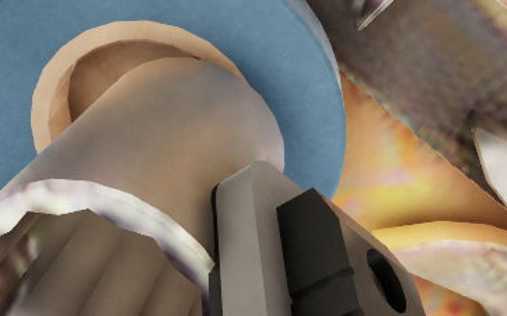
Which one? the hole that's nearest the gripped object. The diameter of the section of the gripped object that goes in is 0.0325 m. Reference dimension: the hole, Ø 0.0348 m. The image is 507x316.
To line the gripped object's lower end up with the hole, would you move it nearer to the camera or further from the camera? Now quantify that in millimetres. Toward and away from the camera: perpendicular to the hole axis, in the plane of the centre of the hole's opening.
further, 3 mm

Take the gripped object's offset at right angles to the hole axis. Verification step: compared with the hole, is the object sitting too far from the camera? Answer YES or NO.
NO

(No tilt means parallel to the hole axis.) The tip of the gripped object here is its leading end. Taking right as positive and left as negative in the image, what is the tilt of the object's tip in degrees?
6°

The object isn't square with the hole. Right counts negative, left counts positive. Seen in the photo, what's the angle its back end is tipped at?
6°

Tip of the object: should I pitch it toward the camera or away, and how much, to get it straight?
Away, 3°

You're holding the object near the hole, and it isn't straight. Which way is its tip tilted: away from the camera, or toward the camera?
toward

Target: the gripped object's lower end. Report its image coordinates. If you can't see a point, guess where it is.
(187, 147)

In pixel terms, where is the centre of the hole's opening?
(144, 134)

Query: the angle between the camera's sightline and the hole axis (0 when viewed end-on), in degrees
30 deg

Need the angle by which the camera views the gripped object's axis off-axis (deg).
32 deg

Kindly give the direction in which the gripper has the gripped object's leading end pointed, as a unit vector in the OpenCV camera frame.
[0.28, -0.32, 0.91]

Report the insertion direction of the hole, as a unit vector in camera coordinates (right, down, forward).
[0.17, -0.32, 0.93]

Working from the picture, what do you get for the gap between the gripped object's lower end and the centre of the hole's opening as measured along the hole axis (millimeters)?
4 mm

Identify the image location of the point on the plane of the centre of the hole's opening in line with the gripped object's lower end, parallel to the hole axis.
(191, 137)

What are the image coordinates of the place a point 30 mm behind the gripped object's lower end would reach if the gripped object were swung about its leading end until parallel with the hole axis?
(149, 262)

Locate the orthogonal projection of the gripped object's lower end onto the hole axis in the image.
(139, 144)
